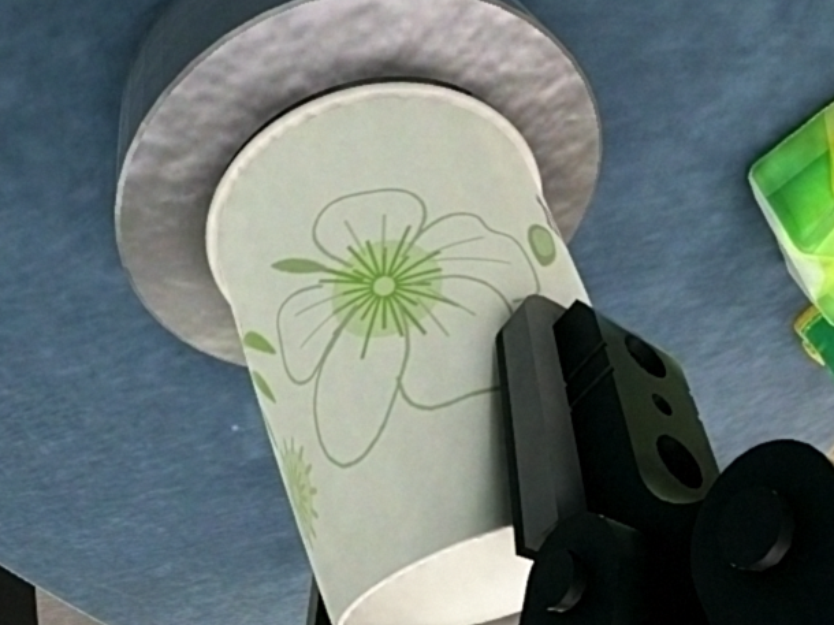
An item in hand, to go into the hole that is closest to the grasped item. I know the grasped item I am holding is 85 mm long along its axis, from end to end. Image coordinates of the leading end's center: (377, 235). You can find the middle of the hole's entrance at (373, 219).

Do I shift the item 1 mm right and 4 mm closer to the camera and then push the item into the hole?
No. That move goes the wrong way. Swing the item's tail end 4 degrees farther from the camera, pivoting on its leading end. Move the item 1 mm right and 4 mm farther from the camera. Then push it straight in.

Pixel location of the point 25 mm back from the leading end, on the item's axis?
(405, 312)

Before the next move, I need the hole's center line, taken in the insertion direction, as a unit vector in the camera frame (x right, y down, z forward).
[-0.29, -0.85, 0.45]

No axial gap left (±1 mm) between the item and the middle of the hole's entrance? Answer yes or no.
No

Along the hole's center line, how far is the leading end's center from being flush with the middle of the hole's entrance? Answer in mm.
9 mm

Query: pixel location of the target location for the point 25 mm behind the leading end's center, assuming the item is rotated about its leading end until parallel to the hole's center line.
(408, 317)

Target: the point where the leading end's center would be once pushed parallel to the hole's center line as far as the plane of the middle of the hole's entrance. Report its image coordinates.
(367, 209)

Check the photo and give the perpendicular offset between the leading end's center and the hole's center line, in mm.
4
